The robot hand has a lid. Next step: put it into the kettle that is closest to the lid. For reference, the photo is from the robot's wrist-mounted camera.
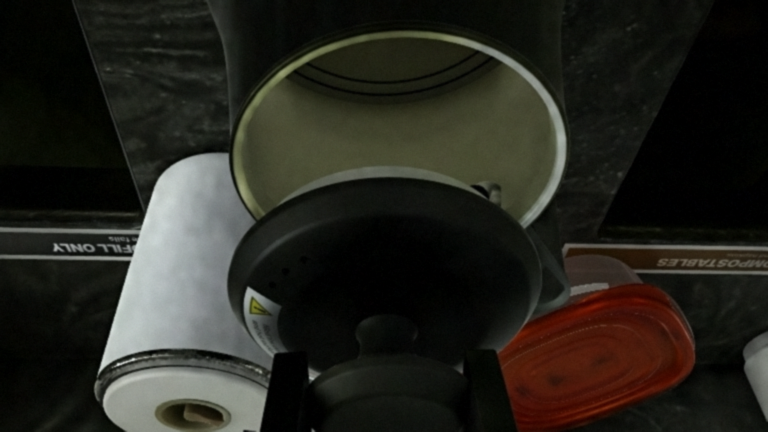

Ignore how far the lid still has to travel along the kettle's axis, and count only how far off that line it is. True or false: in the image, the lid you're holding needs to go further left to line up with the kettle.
False

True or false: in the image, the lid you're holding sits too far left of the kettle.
True

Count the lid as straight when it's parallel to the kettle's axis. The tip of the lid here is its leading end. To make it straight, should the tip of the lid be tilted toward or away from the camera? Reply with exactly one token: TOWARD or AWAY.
TOWARD

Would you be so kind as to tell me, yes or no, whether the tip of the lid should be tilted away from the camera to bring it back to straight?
No

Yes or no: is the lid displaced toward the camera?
No

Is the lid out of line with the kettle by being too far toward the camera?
No

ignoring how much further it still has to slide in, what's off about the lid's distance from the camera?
it's too far
